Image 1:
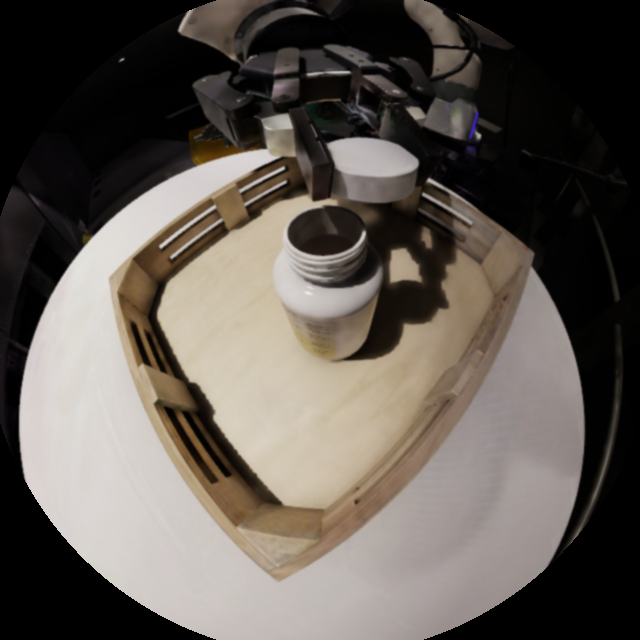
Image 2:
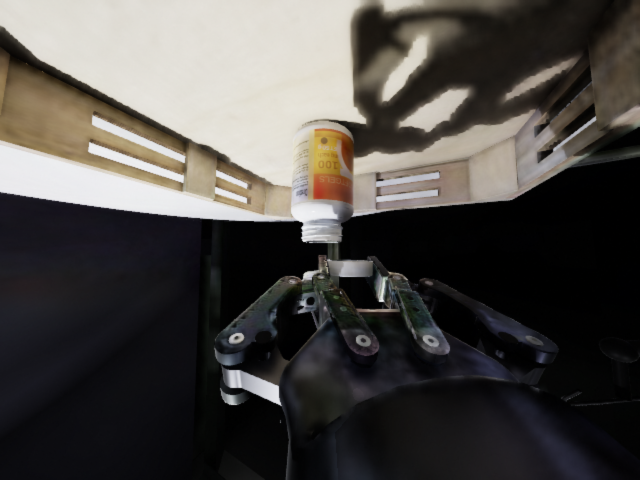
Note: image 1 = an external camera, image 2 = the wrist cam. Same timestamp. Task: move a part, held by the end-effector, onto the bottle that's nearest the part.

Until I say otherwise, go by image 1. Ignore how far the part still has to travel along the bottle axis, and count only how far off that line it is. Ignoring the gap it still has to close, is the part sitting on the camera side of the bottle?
No

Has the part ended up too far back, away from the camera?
Yes

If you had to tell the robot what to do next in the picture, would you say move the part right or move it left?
I'd say move it left.
